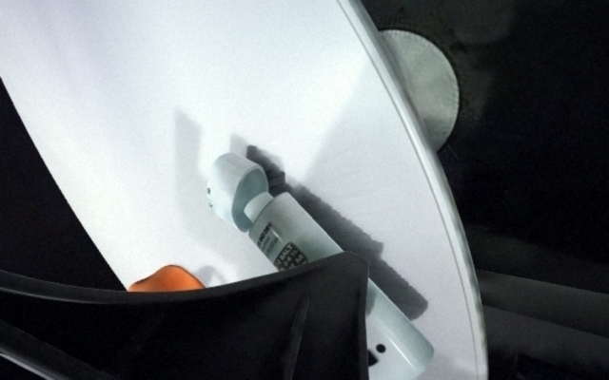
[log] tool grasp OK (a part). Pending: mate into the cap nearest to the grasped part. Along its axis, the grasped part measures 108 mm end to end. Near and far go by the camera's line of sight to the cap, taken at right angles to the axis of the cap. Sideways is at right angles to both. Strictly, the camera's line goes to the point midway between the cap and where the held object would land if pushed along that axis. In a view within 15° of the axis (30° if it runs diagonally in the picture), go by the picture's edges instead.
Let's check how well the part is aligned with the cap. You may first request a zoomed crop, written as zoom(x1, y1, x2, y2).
zoom(170, 120, 340, 290)
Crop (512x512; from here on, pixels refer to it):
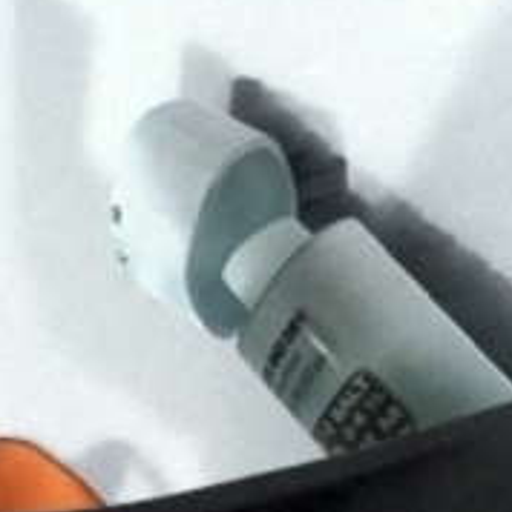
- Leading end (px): [261, 250]
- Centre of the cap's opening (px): [244, 243]
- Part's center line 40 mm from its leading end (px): [400, 405]
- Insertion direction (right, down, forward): [-0.81, -0.40, 0.43]
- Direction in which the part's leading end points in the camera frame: [-0.67, -0.68, 0.30]
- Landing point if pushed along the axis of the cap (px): [245, 241]
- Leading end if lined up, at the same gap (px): [260, 252]
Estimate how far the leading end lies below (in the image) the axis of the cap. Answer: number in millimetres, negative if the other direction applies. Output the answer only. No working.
-0.4
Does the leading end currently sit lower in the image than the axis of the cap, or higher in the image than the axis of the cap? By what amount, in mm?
Higher, 0.4 mm
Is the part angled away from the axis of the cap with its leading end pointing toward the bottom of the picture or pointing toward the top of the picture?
Up
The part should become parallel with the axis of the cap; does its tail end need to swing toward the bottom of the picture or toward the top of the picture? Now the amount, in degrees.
Up, 17°
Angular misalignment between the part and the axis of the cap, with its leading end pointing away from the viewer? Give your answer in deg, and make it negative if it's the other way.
-10
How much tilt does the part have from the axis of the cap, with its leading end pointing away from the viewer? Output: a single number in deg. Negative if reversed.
-10
